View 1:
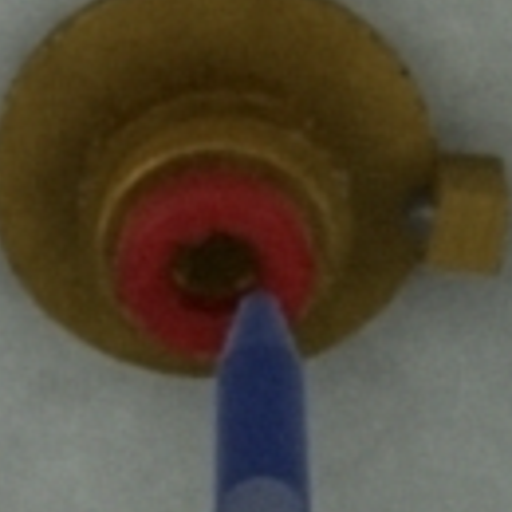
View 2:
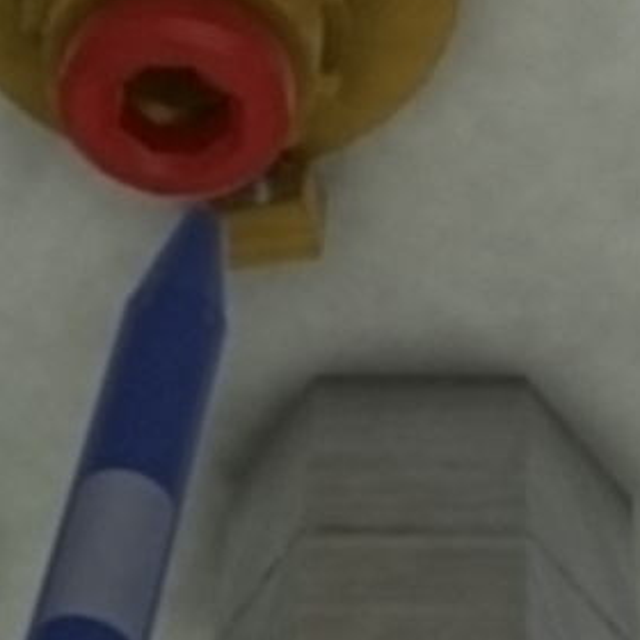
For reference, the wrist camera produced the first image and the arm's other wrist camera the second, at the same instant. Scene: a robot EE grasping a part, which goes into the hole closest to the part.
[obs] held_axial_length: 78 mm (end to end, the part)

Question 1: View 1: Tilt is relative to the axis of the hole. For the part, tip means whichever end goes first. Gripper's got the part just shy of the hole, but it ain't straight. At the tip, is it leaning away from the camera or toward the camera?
Toward
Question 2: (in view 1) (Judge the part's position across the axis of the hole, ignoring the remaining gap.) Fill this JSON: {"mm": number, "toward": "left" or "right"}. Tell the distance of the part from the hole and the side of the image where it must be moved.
{"mm": 3.8, "toward": "left"}
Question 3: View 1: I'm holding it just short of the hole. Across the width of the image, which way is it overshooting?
To the right.
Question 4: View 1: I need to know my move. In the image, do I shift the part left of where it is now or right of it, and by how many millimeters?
Left of it, 3.8 mm
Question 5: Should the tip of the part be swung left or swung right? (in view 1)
It should be swung left.
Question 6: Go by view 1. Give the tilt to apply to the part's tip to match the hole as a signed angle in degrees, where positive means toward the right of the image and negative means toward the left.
-1.6°
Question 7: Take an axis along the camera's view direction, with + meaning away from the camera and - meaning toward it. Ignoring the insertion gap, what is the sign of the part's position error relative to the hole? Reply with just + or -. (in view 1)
-
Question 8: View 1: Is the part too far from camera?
No
